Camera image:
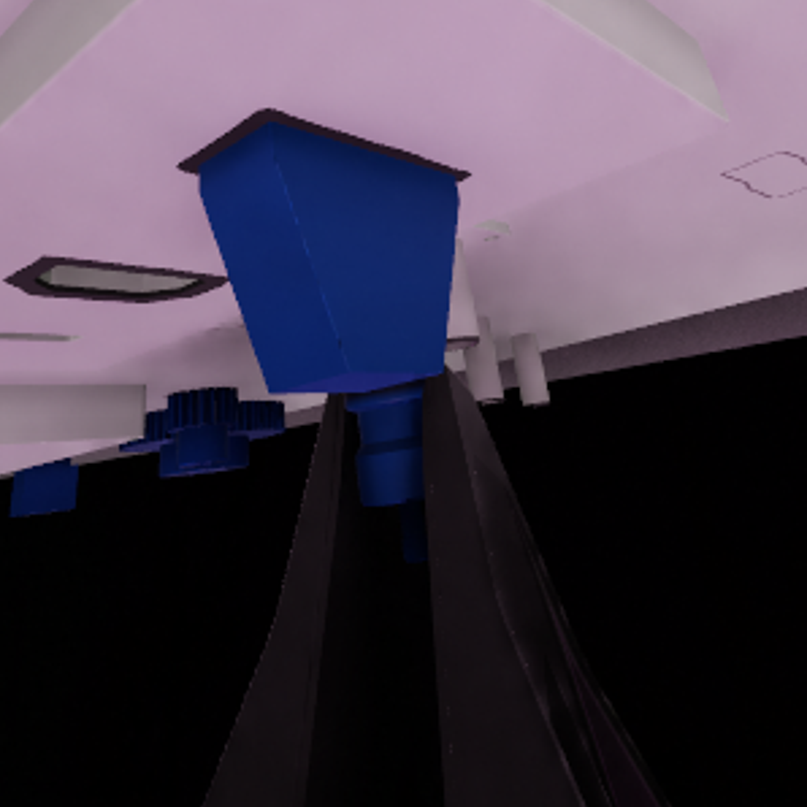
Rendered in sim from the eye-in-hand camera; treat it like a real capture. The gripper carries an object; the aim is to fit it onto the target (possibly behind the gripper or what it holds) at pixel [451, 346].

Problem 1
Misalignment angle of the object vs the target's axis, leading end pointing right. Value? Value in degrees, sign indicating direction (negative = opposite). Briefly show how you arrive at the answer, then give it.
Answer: Leading end at [391, 377]
20 mm back along its center line: [415, 545]
If it were straight, that would be at [411, 546]
The difference has a component of 4.0 px right
At about 7.9 px/mm, that's 4.0 / 7.9 = 0.5 mm
Its rear end leans asin(0.5 / 20) = 1° that way, so its leading end points left
Answer: -1
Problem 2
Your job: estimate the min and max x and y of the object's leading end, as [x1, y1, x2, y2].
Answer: [342, 369, 439, 386]
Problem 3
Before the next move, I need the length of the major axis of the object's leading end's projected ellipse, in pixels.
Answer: 98 px
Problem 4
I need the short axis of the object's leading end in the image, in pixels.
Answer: 6 px
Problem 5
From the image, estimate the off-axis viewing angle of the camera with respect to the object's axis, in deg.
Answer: 87°
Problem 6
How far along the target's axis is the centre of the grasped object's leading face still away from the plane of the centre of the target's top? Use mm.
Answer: 3.0 mm
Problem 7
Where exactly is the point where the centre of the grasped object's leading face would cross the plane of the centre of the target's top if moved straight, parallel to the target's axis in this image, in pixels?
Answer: [388, 355]
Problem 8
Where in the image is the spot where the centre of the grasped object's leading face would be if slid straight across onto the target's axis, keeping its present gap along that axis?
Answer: [455, 369]
